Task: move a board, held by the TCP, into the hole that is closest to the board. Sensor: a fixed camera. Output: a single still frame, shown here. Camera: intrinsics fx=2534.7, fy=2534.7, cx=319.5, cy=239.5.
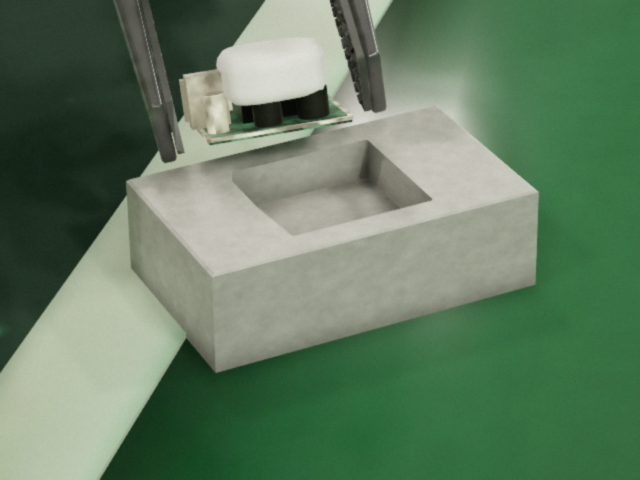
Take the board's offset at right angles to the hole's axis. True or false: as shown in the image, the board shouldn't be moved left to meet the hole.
True
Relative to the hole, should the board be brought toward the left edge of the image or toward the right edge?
It should be brought toward the right edge.
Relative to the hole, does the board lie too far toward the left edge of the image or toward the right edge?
It lies too far toward the left edge.
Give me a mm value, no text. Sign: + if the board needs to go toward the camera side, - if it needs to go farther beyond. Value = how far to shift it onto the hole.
23.7
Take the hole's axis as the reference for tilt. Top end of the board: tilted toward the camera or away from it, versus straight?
Away
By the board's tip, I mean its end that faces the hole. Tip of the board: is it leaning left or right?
Right.
